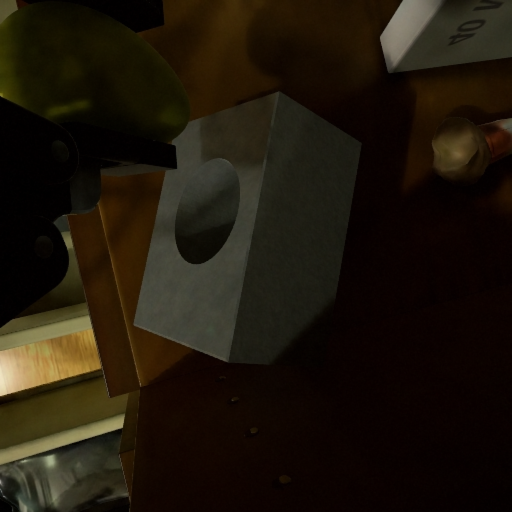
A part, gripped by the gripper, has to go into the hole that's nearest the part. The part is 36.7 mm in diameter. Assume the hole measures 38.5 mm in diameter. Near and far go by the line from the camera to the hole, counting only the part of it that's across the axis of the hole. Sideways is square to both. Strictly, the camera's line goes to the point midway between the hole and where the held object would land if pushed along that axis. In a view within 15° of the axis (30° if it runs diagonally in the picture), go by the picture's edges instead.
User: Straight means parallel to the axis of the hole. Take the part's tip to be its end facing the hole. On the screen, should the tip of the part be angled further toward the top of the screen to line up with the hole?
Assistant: No
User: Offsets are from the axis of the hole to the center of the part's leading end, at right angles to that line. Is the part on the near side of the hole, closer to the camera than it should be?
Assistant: Yes
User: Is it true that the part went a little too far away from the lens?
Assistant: No
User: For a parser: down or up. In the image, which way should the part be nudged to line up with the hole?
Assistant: down
